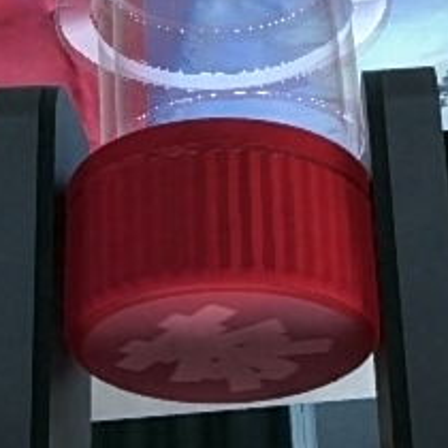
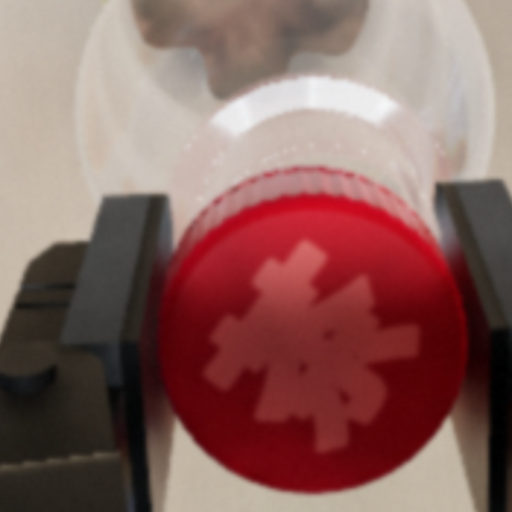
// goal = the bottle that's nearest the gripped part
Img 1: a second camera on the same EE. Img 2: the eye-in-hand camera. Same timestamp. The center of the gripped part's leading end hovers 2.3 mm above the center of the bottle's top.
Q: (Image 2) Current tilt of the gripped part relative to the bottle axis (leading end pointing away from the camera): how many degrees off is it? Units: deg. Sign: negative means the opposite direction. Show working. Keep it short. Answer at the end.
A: Leading end at [307, 306]
10 mm back along its center line: [309, 333]
If it were straight, that would be at [314, 342]
The difference has a component of 9.5 px toward the camera
At about 9.83 px/mm, that's 9.5 / 9.83 = 1.0 mm
Its tail end leans asin(1.0 / 10) = 6° that way, so its leading end points away from the camera
Answer: 6
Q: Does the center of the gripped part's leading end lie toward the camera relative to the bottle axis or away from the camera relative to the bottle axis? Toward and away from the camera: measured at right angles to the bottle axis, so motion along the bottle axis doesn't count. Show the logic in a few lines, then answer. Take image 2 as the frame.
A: Image 2: leading end at [307, 306], bottle at [322, 259]
Image 1: leading end at [220, 197], bottle at [234, 155]
Let g be the gap along the axis, d the offset away from image 2's camera, and s the offset to the right in image 2
s ≈ -2.5 mm
In image 2 it looks 4.3 mm out along the axis: 0.32 g + 0.95 d + 0.02 s = 4.3
In image 1 it looks 4.0 mm out along the axis: 0.9 g + 0.43 d - 0.08 s = 4.0
Solving: g = 2.4 mm, d = 3.8 mm
Answer: away
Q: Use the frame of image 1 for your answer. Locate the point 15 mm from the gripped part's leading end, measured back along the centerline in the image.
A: [222, 341]
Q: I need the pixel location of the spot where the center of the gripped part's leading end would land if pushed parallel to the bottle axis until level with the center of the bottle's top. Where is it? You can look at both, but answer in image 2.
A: [305, 298]
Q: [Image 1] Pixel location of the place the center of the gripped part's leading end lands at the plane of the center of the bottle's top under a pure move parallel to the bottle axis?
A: [218, 176]
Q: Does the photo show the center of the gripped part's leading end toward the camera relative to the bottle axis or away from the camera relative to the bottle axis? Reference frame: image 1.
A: away
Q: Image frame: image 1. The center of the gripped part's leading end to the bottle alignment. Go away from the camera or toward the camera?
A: toward
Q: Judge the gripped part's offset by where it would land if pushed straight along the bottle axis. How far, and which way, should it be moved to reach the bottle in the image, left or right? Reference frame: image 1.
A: 1.7 mm right
